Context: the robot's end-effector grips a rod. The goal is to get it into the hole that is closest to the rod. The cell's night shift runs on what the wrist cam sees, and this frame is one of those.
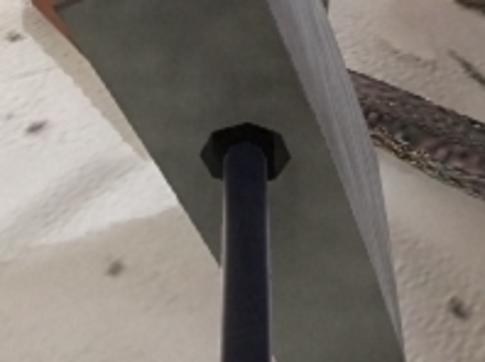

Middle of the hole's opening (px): [245, 155]
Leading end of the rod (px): [245, 158]
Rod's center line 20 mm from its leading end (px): [246, 264]
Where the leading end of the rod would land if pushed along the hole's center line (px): [245, 145]
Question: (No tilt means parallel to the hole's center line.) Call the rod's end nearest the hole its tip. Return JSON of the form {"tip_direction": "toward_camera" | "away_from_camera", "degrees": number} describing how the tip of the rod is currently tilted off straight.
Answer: {"tip_direction": "away_from_camera", "degrees": 7}
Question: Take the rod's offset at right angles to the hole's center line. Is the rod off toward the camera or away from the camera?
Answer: toward the camera
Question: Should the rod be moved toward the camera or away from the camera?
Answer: away from the camera
